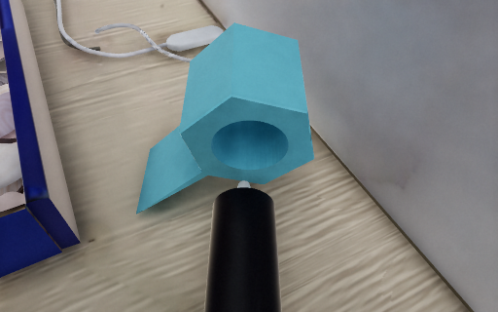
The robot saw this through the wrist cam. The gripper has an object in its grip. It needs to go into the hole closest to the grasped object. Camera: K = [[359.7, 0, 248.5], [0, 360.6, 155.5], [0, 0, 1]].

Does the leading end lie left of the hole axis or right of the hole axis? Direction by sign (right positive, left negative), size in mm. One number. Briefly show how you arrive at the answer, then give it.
Leading end at (244, 184), hole at (249, 147)
Gap along the axis ≈ 3.2 mm
Pushed straight in, it lands at (244, 177)
Its miss has a component of 5.5 px left
Scale that way ≈ 2.54 px/mm
Offset = 5.5 / 2.54 = 2.2 mm
Final answer: -2.2

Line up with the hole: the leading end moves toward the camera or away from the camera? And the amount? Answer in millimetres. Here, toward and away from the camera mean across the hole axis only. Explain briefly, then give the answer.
Leading end at (244, 184), hole at (249, 147)
Gap along the axis ≈ 3.2 mm
Pushed straight in, it lands at (244, 177)
Its miss has a component of 30.5 px away from the camera
Scale that way ≈ 1.52 px/mm
Offset = 30.5 / 1.52 = 20.1 mm
Final answer: Toward, 20.1 mm

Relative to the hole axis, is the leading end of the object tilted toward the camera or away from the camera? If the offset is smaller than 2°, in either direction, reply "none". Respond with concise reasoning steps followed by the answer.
If it were straight, the object would be seen about 57° from end-on
It's seen about 49° from end-on
Its back end leans 57 - 49 = 8° toward the camera, so its leading end points away from the camera
Final answer: Away
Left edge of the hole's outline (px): (211, 147)
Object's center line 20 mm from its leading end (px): (243, 225)
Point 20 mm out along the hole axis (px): (249, 193)
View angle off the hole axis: 51°
